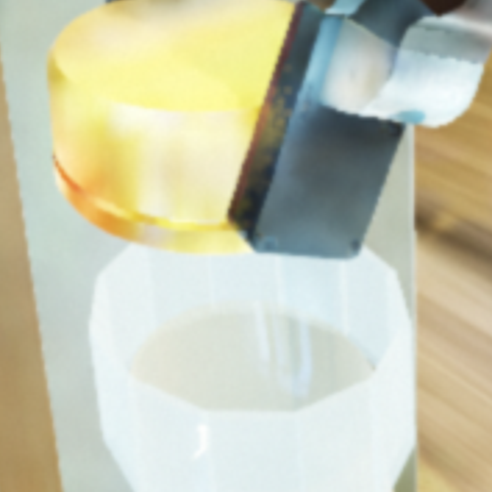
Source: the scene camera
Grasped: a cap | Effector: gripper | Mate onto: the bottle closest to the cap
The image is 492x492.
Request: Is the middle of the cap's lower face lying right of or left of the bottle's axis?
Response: Left
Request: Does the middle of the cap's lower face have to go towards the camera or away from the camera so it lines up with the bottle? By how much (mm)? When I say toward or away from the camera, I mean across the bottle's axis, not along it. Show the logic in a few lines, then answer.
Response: Leading end at (202, 165), bottle at (244, 298)
Gap along the axis ≈ 6.1 mm
Pushed straight on, it lands at (204, 195)
Its miss has a component of 103.8 px away from the camera
Scale that way ≈ 3.72 px/mm
Offset = 103.8 / 3.72 = 27.9 mm
So: 27.9 mm towards
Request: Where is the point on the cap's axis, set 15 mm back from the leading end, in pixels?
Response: (198, 89)
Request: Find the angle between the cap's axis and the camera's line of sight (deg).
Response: 59
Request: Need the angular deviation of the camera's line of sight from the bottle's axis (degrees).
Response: 52
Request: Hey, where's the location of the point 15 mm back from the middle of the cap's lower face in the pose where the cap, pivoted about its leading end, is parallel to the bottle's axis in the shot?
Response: (195, 89)
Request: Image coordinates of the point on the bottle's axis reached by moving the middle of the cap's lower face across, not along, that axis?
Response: (241, 264)
